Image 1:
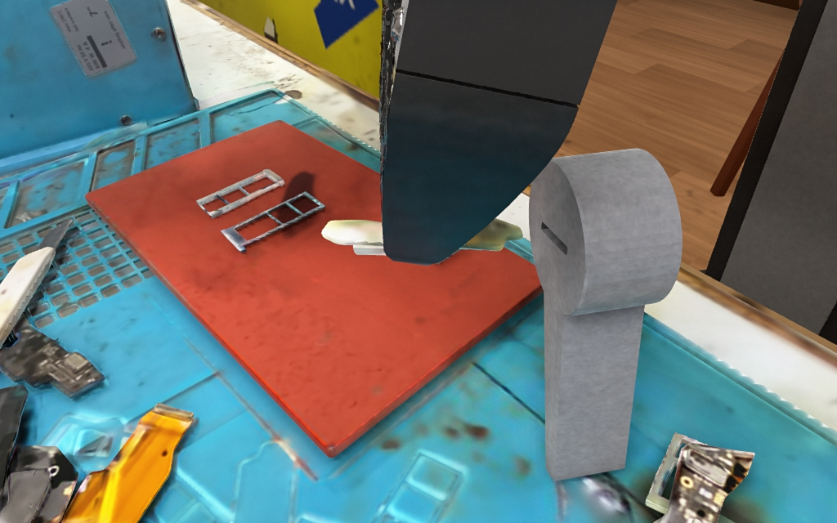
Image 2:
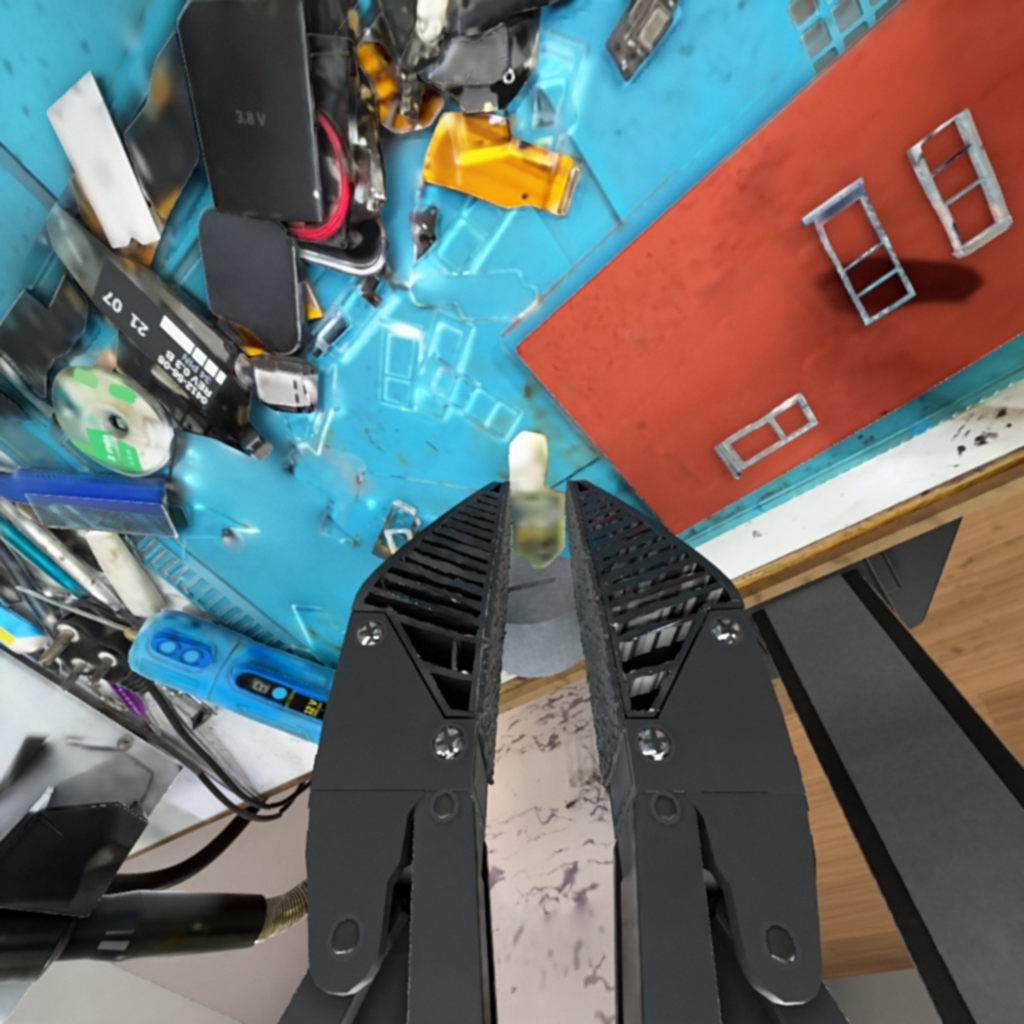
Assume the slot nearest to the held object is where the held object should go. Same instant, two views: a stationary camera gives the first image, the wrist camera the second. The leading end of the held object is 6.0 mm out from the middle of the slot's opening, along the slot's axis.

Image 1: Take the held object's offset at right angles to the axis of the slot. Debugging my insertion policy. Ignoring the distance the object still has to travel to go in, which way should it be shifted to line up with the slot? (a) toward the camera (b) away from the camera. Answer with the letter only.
a
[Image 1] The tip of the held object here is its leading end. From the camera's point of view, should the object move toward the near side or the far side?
Toward the near side.
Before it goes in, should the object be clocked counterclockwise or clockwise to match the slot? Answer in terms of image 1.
counterclockwise
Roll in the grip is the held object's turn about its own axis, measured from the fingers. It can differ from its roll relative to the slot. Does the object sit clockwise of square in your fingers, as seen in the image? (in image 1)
No
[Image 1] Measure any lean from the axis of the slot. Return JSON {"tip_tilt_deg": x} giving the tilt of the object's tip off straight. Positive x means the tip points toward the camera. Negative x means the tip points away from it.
{"tip_tilt_deg": -3.9}
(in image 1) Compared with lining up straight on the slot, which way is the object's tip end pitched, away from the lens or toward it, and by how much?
Away from the lens, 3.9°
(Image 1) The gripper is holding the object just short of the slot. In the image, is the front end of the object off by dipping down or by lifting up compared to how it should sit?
down
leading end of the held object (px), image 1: [522, 231]
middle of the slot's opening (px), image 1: [553, 238]
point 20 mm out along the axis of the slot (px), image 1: [467, 249]
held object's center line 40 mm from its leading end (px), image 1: [347, 237]
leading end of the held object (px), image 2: [541, 567]
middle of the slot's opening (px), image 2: [529, 585]
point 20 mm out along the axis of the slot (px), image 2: [520, 529]
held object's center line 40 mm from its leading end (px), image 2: [523, 450]
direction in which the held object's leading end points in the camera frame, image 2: [0.15, 0.80, 0.58]
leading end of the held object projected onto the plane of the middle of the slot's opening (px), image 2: [544, 583]
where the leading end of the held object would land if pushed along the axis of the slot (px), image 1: [547, 228]
